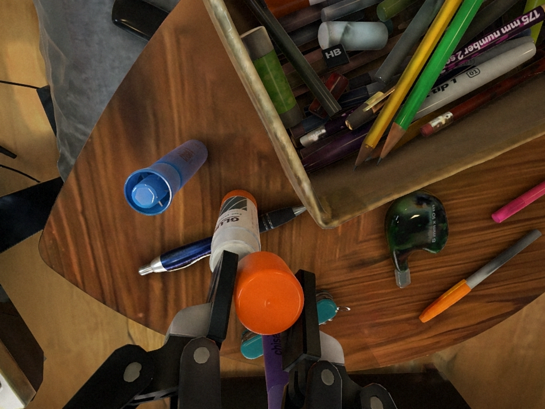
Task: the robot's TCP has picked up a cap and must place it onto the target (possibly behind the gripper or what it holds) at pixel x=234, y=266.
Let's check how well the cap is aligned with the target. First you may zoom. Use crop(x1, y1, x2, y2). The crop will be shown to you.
crop(190, 200, 350, 360)
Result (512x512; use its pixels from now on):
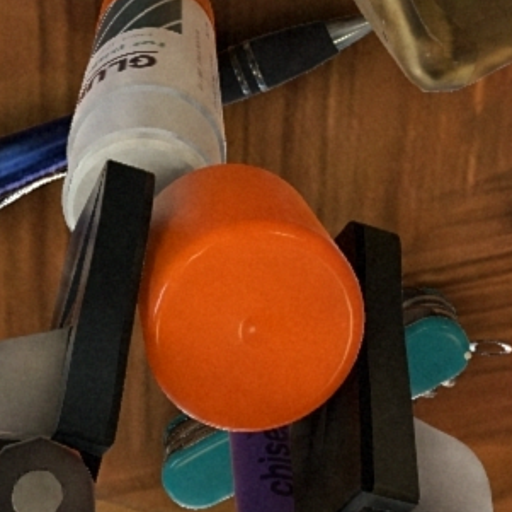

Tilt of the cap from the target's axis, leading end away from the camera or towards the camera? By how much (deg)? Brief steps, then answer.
Leading end at (226, 254)
20 mm back along its center line: (255, 314)
If it were straight, that would be at (235, 339)
The difference has a component of 21.8 px towards the camera
At about 6.9 px/mm, that's 21.8 / 6.9 = 3.2 mm
Its rear end leans asin(3.2 / 20) = 9° that way, so its leading end points away from the camera
Answer: 9 degrees away

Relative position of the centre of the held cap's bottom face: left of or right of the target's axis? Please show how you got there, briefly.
Leading end at (226, 254), target at (141, 211)
Gap along the axis ≈ 8.2 mm
Pushed straight on, it lands at (223, 226)
Its miss has a component of 81.7 px right
Scale that way ≈ 6.62 px/mm
Offset = 81.7 / 6.62 = 12.3 mm
Answer: right

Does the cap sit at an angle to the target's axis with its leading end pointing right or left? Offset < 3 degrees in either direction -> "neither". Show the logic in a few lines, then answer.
Leading end at (226, 254)
20 mm back along its center line: (255, 314)
If it were straight, that would be at (235, 339)
The difference has a component of 20.0 px right
At about 7.97 px/mm, that's 20.0 / 7.97 = 2.5 mm
Its rear end leans asin(2.5 / 20) = 7° that way, so its leading end points left
Answer: left

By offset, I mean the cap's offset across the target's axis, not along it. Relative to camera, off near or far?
Far

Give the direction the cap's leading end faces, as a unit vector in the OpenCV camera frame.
[-0.21, -0.13, 0.97]

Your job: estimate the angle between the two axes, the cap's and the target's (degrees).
12
